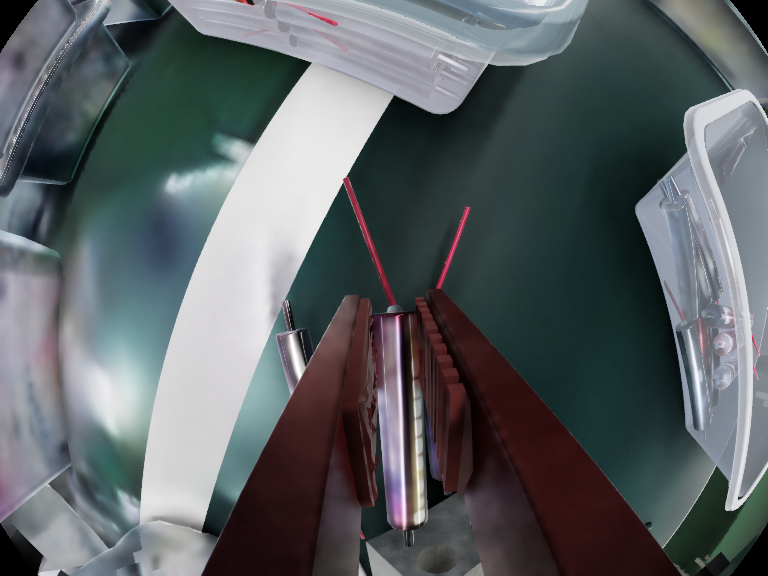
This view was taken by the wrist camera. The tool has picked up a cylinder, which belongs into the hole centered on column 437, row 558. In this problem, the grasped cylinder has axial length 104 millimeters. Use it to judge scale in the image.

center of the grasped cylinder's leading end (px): [409, 544]
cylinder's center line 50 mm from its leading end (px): [399, 393]
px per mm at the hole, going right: 3.4
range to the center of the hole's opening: 10.6 cm
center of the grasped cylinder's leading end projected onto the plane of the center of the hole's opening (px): [410, 555]
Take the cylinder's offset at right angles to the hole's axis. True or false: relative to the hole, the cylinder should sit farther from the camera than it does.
False
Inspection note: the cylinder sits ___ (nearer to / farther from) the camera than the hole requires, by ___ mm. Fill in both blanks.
Farther from, 2.4 mm
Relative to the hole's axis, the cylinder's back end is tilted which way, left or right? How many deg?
right, 1°
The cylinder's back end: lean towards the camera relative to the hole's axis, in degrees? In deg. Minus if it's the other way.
-4
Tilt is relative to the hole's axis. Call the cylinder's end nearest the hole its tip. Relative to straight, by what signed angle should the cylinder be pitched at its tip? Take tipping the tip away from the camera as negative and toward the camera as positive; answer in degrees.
-4°
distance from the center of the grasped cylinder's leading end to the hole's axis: 8.6 mm
